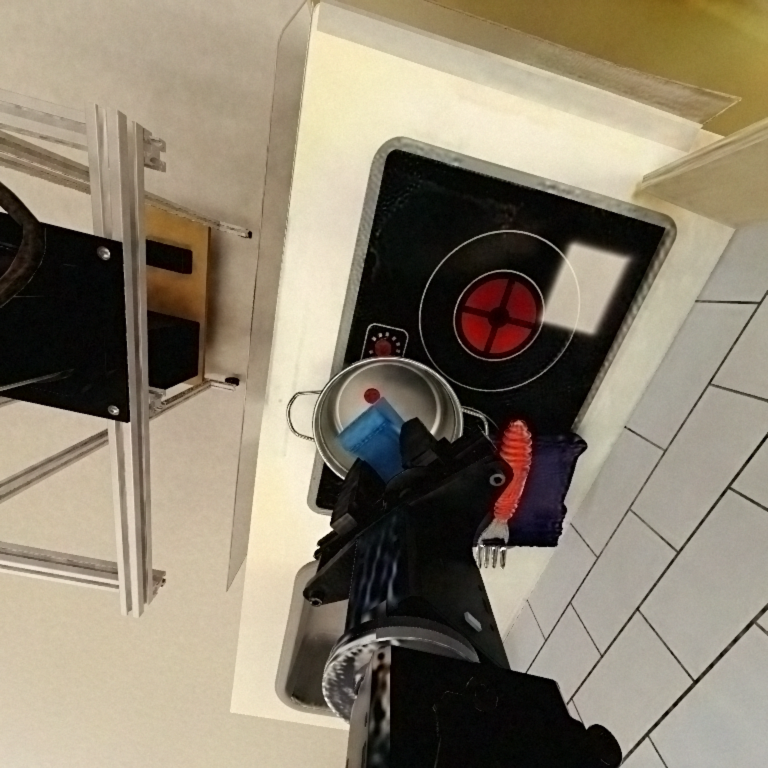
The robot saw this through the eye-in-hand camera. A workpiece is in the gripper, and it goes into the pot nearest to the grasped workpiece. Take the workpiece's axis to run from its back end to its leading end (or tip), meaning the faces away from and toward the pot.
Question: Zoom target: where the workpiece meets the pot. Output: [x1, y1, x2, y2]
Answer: [270, 300, 550, 580]
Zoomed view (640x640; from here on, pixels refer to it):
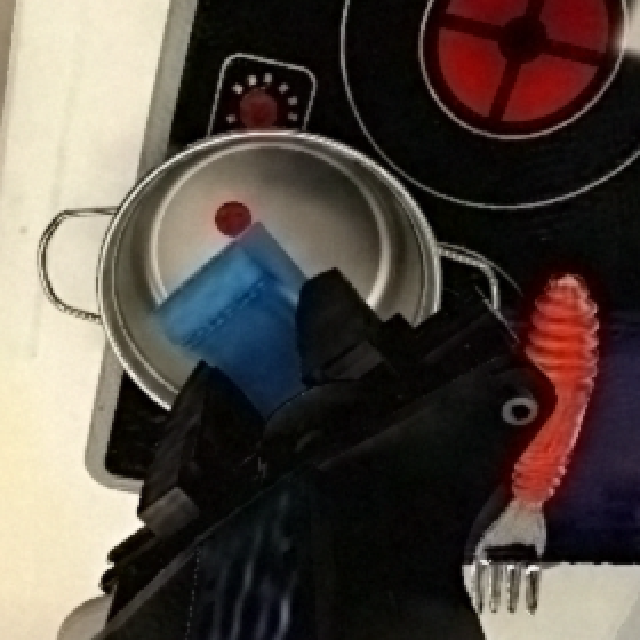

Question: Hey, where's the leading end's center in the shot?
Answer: (291, 337)

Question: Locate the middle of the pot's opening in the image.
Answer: (269, 297)

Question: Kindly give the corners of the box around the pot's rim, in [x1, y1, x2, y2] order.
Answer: [105, 137, 434, 434]

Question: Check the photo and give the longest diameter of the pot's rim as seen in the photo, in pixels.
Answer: 330 px

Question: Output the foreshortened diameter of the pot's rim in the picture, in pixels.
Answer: 296 px

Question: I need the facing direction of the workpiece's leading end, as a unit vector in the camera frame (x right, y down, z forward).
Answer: [0.16, -0.14, 0.98]

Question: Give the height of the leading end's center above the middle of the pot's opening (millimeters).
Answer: 12.4 mm

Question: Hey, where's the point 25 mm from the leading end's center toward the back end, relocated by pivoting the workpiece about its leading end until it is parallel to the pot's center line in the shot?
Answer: (295, 393)

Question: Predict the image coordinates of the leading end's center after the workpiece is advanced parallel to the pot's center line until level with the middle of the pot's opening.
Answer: (290, 315)

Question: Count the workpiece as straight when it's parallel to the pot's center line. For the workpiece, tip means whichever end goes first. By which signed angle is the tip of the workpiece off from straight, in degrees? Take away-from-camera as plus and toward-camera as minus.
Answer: +11°

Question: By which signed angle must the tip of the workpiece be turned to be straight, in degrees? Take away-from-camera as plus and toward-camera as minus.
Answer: -11°

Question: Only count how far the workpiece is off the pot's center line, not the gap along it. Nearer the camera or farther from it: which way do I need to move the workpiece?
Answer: Nearer the camera.

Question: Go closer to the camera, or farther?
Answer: Closer.

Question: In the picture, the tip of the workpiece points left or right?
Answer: right

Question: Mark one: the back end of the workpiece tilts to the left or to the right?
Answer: left
